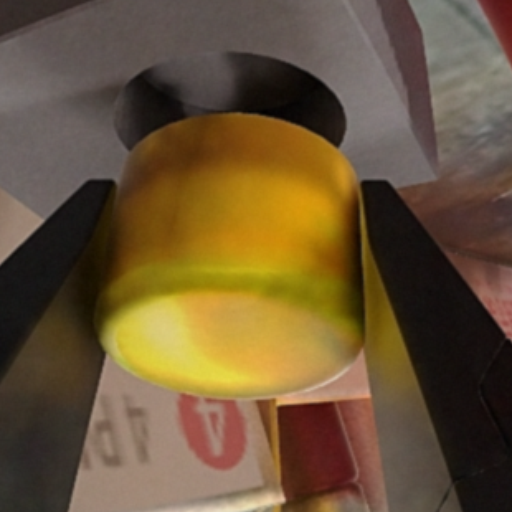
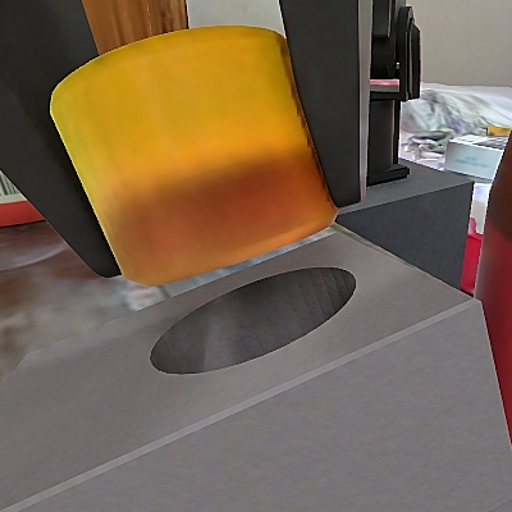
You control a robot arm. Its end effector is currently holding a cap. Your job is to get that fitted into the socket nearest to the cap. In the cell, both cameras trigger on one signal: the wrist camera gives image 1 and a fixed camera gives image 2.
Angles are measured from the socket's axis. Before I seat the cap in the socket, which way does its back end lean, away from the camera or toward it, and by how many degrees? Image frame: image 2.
Away from the camera, by 7 degrees.
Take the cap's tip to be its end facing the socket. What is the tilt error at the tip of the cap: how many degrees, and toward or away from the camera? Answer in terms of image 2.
7° toward the camera
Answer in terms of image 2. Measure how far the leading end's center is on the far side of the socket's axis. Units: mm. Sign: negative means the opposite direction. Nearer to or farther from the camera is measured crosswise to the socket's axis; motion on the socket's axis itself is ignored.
-0.6
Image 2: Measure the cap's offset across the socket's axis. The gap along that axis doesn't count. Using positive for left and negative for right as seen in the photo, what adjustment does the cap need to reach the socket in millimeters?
+1.8 mm
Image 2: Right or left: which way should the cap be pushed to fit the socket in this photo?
It should be pushed to the left.
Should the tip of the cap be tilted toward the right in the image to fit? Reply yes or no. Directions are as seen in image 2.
yes
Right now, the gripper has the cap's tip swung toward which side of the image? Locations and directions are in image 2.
Left
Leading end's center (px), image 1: (239, 185)
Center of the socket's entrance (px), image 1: (229, 127)
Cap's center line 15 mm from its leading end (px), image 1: (233, 274)
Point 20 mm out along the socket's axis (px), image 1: (222, 247)
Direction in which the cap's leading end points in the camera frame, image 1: [0.06, -0.78, 0.62]
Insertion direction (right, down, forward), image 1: [0.04, -0.86, 0.51]
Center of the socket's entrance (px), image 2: (254, 312)
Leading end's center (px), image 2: (241, 251)
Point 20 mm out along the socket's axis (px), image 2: (204, 194)
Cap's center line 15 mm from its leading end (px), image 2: (205, 154)
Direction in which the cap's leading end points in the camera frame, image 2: [0.29, 0.92, 0.26]
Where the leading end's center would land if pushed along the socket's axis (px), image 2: (265, 309)
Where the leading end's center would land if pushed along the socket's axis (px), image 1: (241, 127)
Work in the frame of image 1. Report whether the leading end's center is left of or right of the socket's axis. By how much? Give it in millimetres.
Right, 1.9 mm
